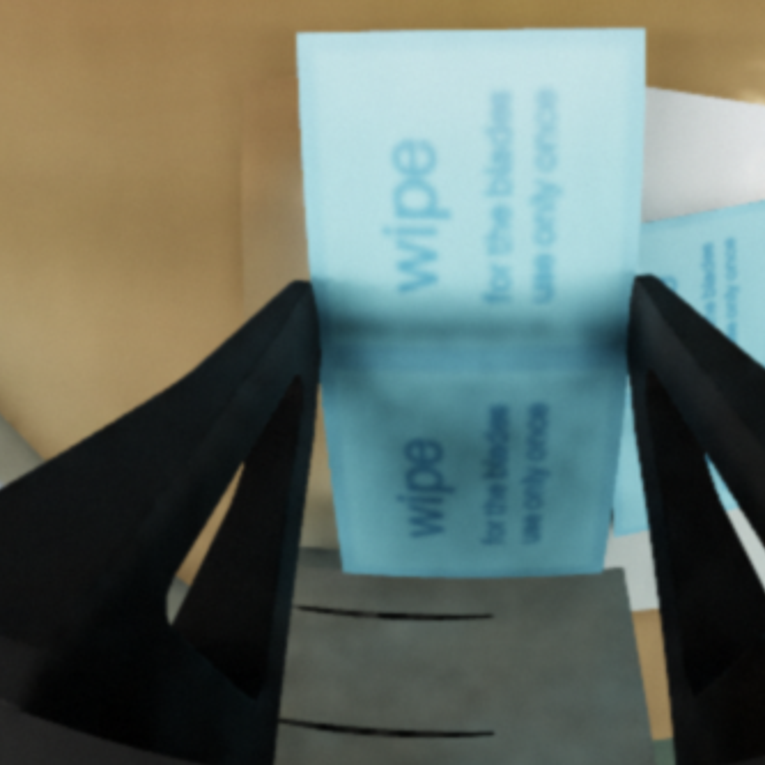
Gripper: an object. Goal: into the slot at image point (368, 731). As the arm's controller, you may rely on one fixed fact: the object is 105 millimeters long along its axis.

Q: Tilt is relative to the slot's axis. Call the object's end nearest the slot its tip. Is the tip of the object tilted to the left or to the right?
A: The tip is tilted to the left.
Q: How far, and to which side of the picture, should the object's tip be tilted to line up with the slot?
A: 2° to the right
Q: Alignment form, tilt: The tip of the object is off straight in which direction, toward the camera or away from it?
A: The tip is off straight by 10° toward the camera.
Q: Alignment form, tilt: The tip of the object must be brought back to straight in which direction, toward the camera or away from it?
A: The tip must be brought back 10° away from the camera.
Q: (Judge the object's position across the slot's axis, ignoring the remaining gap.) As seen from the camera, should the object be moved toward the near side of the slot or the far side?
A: near
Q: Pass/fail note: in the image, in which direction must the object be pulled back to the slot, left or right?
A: Left
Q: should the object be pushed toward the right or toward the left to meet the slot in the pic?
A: toward the left
